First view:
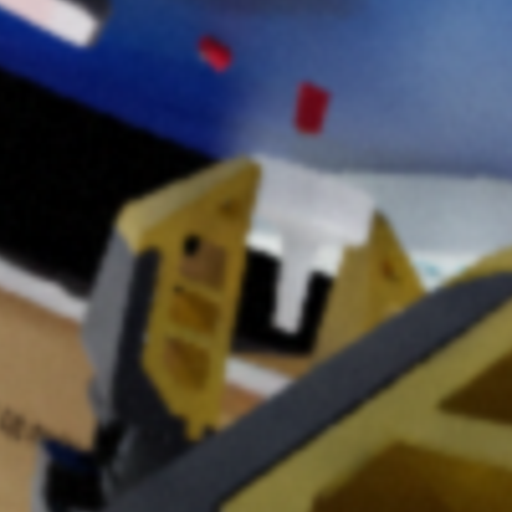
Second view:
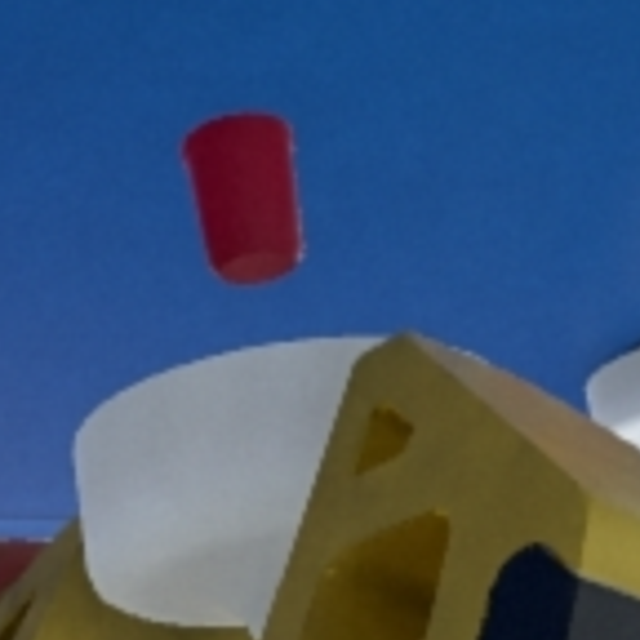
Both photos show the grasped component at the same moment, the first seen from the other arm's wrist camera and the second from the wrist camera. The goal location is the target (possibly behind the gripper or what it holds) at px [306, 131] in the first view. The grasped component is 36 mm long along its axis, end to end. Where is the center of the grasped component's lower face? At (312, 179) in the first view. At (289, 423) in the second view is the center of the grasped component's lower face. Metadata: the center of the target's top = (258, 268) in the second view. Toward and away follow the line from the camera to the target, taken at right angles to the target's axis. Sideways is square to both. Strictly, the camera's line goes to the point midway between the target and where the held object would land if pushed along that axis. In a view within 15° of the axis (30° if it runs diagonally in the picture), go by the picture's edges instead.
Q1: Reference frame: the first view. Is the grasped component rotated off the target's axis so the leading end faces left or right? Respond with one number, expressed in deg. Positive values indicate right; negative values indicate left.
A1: 1
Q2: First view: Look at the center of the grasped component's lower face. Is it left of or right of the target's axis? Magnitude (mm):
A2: 3.7 mm right
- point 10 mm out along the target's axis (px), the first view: (298, 172)
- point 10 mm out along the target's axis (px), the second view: (278, 396)
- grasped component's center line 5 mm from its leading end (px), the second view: (299, 487)
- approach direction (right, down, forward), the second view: [-0.15, -0.95, 0.27]
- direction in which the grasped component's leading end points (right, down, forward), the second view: [-0.13, -0.95, 0.30]
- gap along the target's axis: 10.7 mm
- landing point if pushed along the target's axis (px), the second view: (268, 290)
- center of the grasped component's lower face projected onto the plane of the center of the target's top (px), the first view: (320, 135)
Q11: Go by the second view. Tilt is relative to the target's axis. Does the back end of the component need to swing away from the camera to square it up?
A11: Yes
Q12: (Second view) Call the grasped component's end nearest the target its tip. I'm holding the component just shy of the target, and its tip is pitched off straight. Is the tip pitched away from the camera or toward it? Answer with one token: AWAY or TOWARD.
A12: AWAY
